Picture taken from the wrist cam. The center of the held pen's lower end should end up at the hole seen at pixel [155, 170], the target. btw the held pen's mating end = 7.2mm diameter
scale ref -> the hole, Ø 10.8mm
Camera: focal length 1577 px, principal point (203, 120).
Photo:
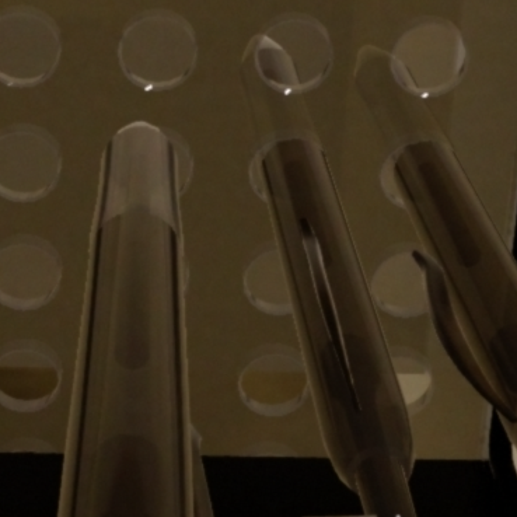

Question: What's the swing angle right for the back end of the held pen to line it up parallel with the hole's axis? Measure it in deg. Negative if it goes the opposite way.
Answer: -0.2
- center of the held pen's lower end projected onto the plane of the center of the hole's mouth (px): (141, 115)
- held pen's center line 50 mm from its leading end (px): (136, 241)
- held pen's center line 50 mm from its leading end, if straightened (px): (132, 304)
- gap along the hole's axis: 6.2 mm
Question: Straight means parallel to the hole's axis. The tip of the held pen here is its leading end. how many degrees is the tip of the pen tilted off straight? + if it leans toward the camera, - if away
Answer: -9.4°
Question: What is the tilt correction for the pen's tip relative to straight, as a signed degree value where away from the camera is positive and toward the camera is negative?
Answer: -9.4°
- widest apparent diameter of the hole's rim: 71 px
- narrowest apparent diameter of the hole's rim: 64 px
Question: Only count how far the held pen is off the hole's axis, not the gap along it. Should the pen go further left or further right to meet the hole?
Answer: right
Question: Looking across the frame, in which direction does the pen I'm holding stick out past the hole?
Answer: To the left.
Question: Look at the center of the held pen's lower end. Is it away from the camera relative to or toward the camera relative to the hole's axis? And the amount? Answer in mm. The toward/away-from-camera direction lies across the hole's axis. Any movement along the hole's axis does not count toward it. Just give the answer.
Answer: toward, 9.1 mm
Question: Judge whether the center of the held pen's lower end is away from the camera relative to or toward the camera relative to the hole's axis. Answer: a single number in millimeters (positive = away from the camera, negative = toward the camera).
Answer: -9.1
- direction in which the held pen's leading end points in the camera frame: [-0.03, -0.25, 0.97]
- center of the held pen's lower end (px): (140, 132)
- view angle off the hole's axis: 25.7°
